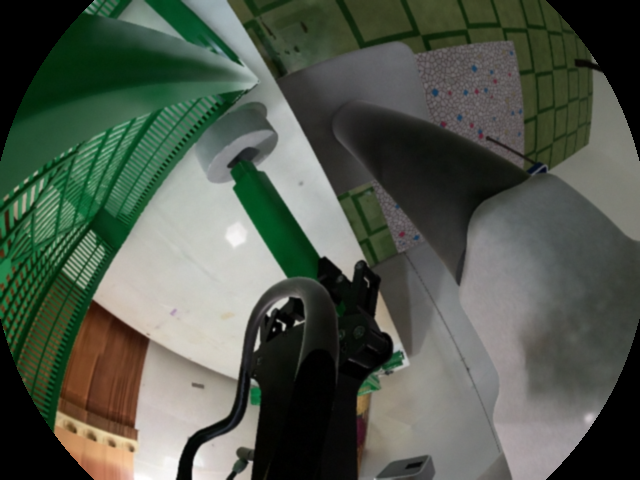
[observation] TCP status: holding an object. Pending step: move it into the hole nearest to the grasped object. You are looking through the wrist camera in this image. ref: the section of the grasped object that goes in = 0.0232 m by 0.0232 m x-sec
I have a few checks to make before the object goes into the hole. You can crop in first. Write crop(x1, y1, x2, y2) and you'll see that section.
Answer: crop(180, 120, 310, 250)
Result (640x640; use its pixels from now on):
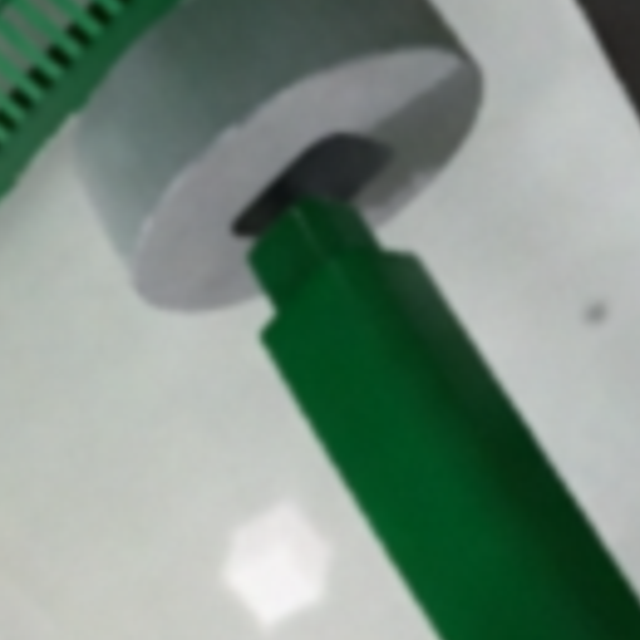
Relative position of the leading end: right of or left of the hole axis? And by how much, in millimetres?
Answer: 5.4 mm left
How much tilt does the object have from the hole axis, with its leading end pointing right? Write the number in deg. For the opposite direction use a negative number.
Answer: 2
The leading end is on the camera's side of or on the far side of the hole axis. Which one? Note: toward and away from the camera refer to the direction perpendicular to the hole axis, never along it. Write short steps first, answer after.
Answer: Leading end at [300, 231], hole at [314, 189]
Gap along the axis ≈ 2.0 mm
Pushed straight in, it lands at [294, 221]
Its miss has a component of 15.6 px away from the camera
Scale that way ≈ 2.51 px/mm
Offset = 15.6 / 2.51 = 6.2 mm
=> Far side
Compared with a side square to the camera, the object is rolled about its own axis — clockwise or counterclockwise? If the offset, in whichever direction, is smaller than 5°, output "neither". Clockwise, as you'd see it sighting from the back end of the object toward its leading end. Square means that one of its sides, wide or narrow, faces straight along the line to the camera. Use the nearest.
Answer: Counterclockwise
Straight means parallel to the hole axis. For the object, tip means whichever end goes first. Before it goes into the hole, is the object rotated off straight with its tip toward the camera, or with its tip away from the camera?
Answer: It's rotated with its tip away from the camera.
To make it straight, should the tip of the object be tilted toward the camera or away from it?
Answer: The tip should be tilted 5° toward the camera.
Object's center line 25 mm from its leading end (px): [374, 353]
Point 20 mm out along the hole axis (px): [380, 288]
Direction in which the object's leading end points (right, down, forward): [-0.55, -0.84, 0.03]
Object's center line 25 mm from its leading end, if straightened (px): [380, 354]
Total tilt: 5°
